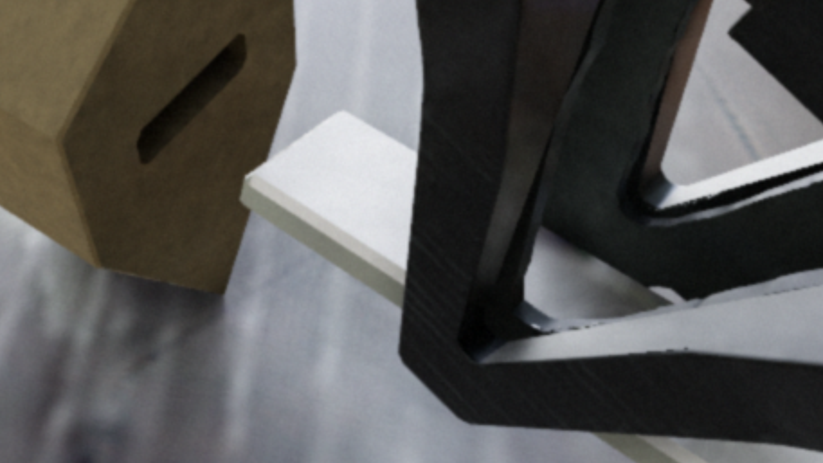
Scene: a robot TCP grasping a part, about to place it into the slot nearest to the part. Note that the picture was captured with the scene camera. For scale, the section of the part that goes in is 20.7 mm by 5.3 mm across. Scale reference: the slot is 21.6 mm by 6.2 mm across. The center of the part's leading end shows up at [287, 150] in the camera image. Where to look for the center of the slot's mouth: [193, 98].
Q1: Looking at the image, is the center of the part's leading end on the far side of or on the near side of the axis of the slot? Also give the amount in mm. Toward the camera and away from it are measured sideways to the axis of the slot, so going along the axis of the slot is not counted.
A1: near side, 0.5 mm

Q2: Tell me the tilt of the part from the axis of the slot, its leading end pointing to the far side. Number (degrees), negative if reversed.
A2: 0

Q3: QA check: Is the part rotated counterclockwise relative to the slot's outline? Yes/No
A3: No
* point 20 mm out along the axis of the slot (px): [322, 167]
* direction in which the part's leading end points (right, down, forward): [-0.72, -0.58, 0.38]
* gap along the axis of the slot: 15.2 mm
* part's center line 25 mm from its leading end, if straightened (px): [466, 246]
